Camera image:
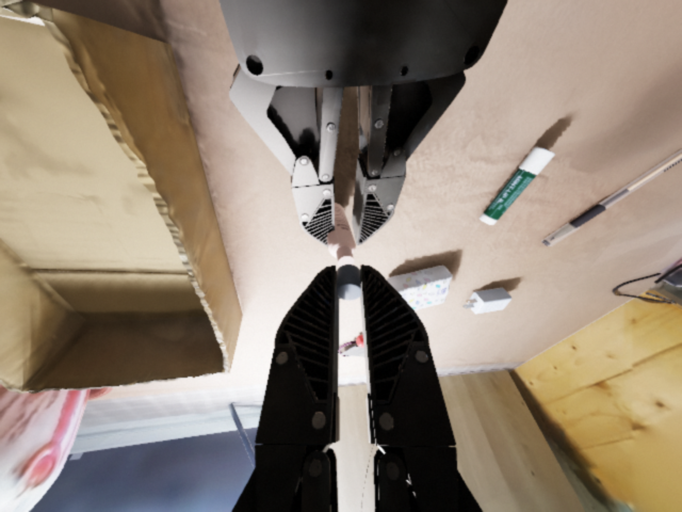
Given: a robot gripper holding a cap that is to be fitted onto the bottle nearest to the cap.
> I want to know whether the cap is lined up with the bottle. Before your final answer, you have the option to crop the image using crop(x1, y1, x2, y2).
crop(300, 190, 410, 300)
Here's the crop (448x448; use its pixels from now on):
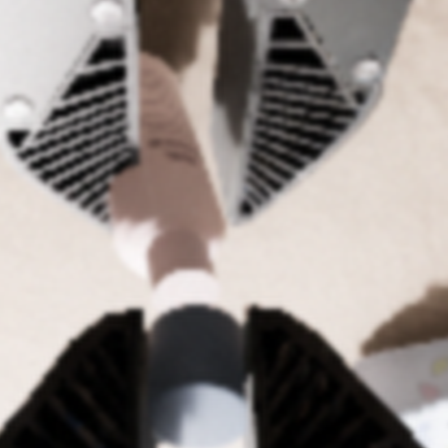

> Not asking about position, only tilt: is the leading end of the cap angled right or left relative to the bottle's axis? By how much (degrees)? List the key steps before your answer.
Leading end at [196, 339]
10 mm back along its center line: [197, 390]
If it were straight, that would be at [209, 389]
The difference has a component of 12.0 px left
At about 7.28 px/mm, that's 12.0 / 7.28 = 1.6 mm
Its tail end leans asin(1.6 / 10) = 9° that way, so its leading end points right
=> right, 9 degrees

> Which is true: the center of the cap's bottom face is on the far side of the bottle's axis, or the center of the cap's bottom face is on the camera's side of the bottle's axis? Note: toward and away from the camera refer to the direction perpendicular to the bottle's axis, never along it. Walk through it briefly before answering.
Leading end at [196, 339], bottle at [186, 295]
Gap along the axis ≈ 18.2 mm
Pushed straight on, it lands at [175, 261]
Its miss has a component of 36.4 px towards the camera
Scale that way ≈ 4.48 px/mm
Offset = 36.4 / 4.48 = 8.1 mm
=> camera's side

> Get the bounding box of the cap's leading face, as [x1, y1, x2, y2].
[144, 300, 247, 374]

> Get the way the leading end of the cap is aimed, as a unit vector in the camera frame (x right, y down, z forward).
[0.01, -0.64, 0.77]

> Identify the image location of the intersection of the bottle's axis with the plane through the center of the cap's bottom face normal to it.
[207, 374]
